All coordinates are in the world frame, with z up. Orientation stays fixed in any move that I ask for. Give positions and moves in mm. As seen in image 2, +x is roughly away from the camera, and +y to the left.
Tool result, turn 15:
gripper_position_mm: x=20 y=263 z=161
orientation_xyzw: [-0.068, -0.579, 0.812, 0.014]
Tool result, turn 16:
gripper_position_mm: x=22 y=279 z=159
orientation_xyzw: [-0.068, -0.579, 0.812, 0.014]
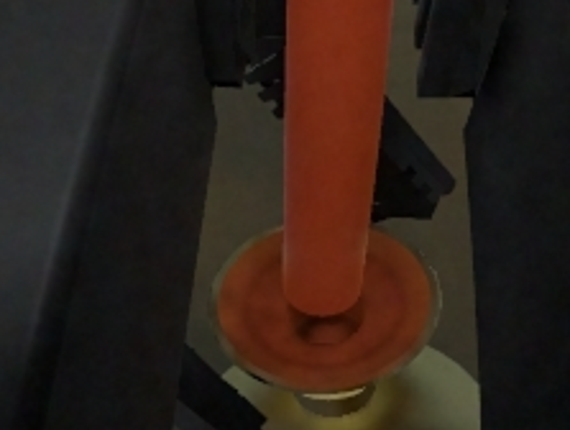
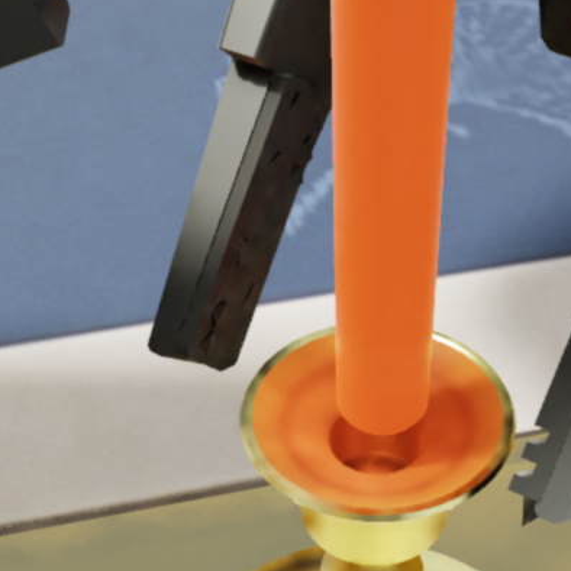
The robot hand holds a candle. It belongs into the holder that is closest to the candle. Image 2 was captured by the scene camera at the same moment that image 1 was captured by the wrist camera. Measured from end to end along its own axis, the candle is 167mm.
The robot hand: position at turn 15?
x=20 y=263 z=161
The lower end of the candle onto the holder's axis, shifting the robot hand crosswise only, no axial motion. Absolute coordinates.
x=22 y=280 z=159
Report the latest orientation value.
[-0.068, -0.579, 0.812, 0.014]
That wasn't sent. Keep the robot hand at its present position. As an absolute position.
x=22 y=279 z=159
